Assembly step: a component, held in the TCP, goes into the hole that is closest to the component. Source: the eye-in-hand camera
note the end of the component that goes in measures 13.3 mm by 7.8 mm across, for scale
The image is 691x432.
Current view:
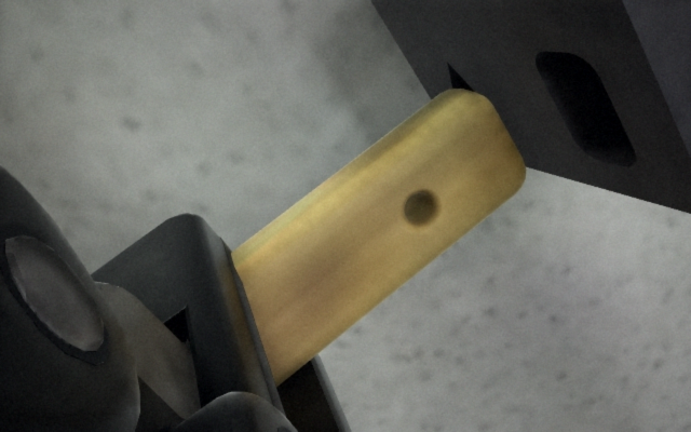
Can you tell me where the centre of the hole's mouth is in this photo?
(585, 110)
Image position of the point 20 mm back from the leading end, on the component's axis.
(352, 242)
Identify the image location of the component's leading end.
(498, 128)
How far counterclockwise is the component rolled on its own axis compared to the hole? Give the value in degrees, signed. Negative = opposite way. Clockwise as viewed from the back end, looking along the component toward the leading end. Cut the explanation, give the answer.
+2
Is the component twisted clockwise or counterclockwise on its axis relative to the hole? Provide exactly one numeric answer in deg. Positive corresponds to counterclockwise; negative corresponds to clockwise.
+2
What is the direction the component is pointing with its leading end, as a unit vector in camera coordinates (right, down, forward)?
[0.79, -0.61, 0.10]
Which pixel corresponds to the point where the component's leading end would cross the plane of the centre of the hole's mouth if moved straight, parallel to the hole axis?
(536, 94)
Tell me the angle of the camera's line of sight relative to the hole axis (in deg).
62°
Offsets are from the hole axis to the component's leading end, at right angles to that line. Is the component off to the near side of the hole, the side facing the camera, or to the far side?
far
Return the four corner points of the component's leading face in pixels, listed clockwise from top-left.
(456, 78), (490, 86), (541, 178), (506, 164)
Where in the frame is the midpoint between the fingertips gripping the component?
(181, 333)
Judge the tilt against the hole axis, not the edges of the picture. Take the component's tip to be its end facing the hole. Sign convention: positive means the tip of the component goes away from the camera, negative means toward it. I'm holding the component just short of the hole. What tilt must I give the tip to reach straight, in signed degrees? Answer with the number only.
4
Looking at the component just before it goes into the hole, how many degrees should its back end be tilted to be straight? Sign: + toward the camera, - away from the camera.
+4°
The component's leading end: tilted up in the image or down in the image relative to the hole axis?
Down
